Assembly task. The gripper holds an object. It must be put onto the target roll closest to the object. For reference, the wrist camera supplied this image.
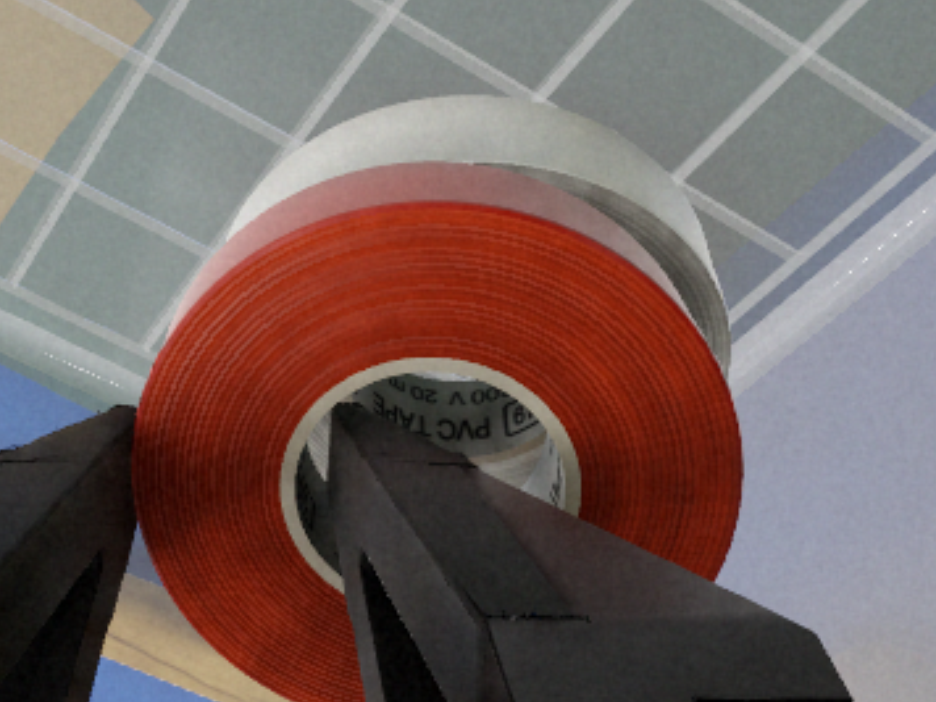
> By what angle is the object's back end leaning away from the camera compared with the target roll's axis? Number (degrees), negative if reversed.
-18

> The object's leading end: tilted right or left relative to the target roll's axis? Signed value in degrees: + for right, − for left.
-1

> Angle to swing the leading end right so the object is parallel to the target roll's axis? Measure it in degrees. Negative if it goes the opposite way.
1

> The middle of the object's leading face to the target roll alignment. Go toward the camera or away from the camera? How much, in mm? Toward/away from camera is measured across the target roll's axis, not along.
Away, 3.5 mm

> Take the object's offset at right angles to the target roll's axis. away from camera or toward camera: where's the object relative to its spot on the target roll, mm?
toward camera, 3.5 mm

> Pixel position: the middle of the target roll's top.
(460, 379)

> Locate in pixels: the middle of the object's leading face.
(424, 424)

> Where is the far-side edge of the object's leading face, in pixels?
(436, 650)

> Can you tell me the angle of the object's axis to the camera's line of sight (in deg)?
27°

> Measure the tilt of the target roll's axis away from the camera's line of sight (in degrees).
43°

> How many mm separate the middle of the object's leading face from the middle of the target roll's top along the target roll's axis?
12.3 mm

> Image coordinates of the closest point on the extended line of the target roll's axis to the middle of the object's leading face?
(464, 442)

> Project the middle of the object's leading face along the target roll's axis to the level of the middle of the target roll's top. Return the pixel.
(423, 362)
